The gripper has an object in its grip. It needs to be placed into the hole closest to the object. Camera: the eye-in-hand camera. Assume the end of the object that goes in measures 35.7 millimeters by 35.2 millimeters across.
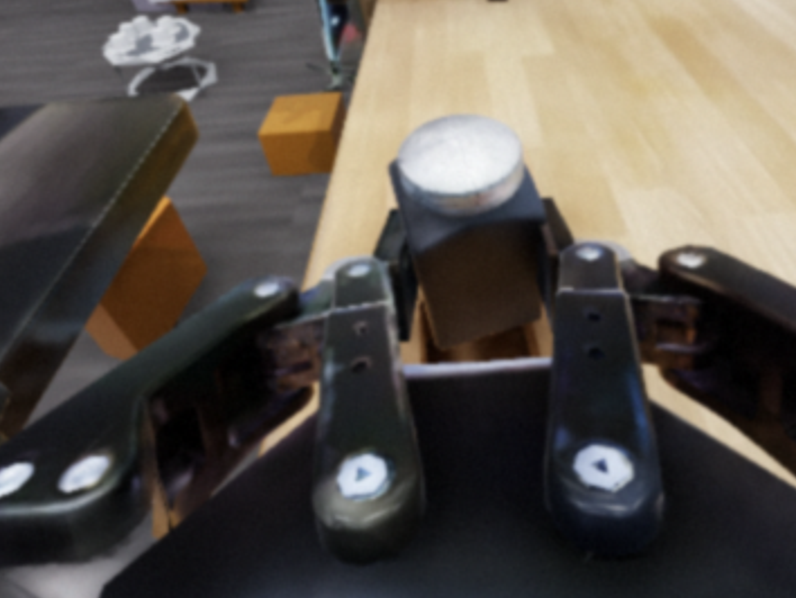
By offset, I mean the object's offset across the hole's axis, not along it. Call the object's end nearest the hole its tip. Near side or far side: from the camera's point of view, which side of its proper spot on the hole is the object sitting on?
Far side
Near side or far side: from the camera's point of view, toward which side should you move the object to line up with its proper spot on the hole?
Near side
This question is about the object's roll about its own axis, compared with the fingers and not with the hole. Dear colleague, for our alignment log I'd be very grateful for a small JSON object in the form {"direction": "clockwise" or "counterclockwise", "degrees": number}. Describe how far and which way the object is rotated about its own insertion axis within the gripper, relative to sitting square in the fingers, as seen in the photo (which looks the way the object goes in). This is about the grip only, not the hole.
{"direction": "counterclockwise", "degrees": 14.8}
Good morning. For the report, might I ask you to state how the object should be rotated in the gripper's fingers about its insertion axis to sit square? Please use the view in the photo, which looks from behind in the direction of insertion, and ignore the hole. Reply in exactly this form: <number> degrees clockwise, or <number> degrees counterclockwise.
14.8 degrees clockwise
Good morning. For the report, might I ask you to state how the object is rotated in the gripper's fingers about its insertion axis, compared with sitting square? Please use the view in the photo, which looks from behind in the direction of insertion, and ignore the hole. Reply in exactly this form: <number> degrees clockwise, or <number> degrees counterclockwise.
14.8 degrees counterclockwise
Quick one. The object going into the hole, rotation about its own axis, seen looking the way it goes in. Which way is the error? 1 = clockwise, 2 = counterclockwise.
2
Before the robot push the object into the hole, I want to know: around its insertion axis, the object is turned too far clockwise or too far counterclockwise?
Too far counterclockwise
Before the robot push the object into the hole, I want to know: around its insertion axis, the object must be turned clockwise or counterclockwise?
Clockwise
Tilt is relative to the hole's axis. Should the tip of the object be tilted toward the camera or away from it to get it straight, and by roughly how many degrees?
Toward the camera, 7.8°
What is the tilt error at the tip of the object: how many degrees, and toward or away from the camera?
7.8° away from the camera
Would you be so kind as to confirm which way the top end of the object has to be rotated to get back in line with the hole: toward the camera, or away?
Away
